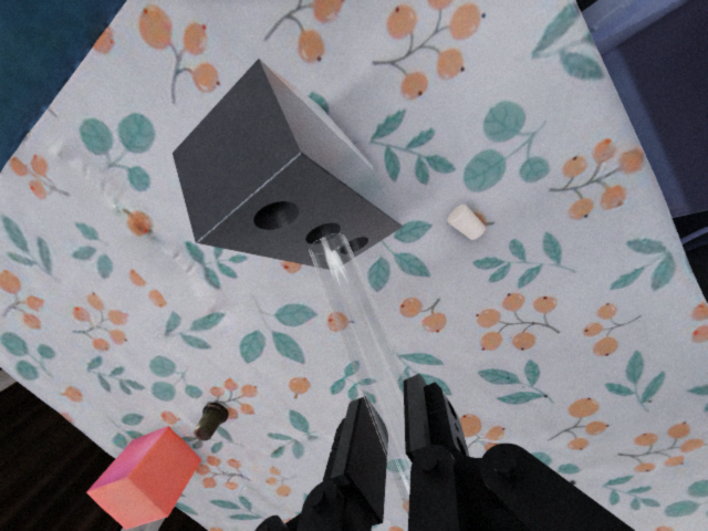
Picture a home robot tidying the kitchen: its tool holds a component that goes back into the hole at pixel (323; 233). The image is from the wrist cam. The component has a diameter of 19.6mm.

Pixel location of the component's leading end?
(327, 244)

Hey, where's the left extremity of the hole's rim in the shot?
(306, 241)

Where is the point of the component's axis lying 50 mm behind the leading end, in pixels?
(365, 339)

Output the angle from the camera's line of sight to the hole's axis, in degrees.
63°

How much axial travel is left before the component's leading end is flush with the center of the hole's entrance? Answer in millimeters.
13.2 mm

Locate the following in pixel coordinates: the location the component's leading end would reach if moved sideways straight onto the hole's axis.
(331, 254)

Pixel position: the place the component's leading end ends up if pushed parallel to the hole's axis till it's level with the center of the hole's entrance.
(318, 222)

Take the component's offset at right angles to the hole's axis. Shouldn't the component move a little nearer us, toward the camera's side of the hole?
No

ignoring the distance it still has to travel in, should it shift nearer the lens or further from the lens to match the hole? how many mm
further from the lens, 13.7 mm

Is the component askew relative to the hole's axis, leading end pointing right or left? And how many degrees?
right, 1°

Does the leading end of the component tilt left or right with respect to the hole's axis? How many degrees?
right, 1°
